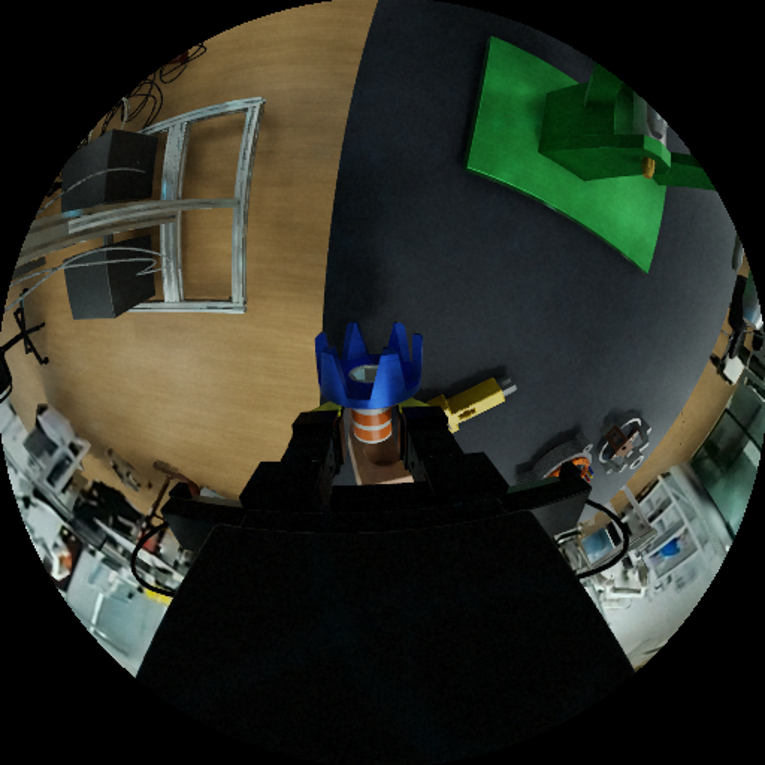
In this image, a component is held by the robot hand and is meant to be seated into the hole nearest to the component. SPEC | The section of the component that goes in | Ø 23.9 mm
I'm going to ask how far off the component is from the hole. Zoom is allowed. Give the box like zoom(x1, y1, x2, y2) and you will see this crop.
zoom(230, 260, 480, 510)
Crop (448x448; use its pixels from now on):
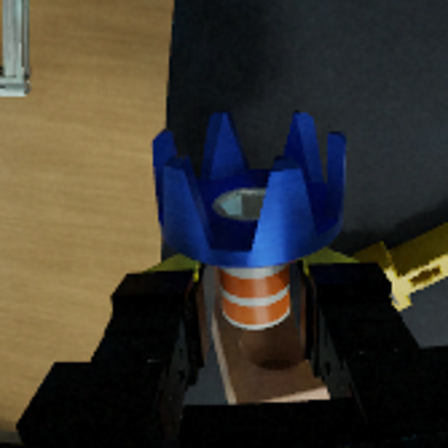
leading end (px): [256, 307]
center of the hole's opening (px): [276, 342]
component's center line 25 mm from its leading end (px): [252, 247]
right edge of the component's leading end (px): [290, 306]
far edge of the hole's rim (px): [274, 316]
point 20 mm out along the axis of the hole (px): [275, 305]
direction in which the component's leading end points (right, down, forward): [0.02, 0.89, 0.46]
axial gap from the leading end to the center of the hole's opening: 21.0 mm
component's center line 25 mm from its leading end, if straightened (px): [253, 252]
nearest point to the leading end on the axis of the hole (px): [275, 303]
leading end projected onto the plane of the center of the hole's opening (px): [258, 346]
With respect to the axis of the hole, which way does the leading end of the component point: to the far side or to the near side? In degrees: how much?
6 degrees to the near side
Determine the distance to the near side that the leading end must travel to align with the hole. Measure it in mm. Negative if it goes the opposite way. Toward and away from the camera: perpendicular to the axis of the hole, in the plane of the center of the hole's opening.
-1.9
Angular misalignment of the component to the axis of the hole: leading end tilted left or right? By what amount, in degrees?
0 degrees
